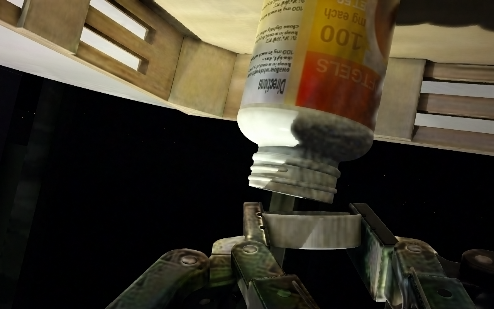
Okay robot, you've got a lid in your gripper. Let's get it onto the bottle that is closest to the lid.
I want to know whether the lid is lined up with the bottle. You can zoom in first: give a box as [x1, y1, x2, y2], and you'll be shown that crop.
[230, 70, 450, 290]
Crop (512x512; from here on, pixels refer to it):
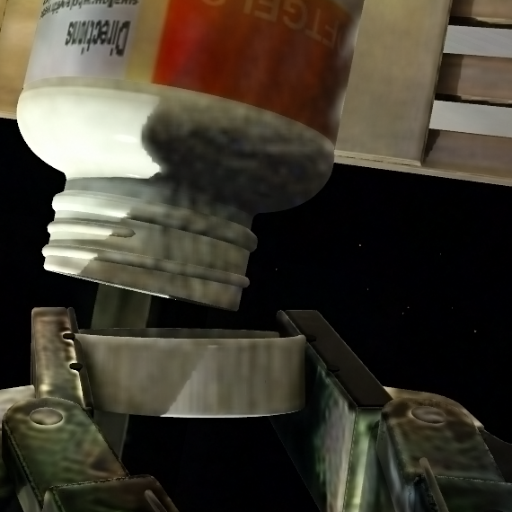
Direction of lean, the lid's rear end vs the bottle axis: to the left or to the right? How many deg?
right, 12 deg
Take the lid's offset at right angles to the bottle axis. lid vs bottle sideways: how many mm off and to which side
8.7 mm, right
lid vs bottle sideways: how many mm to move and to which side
8.7 mm, left
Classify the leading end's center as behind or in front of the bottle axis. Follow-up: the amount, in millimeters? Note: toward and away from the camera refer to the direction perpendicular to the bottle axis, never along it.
Hard to tell from this view: somewhere between 8.0 mm in front and 15.0 mm behind. I'd look again from closer, or from another side.
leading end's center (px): (182, 332)
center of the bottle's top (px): (139, 290)
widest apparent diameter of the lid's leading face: 241 px
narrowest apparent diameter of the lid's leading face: 11 px
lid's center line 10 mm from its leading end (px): (183, 393)
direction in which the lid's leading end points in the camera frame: [0.01, -1.00, 0.10]
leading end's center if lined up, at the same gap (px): (132, 321)
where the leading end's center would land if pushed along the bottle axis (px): (189, 300)
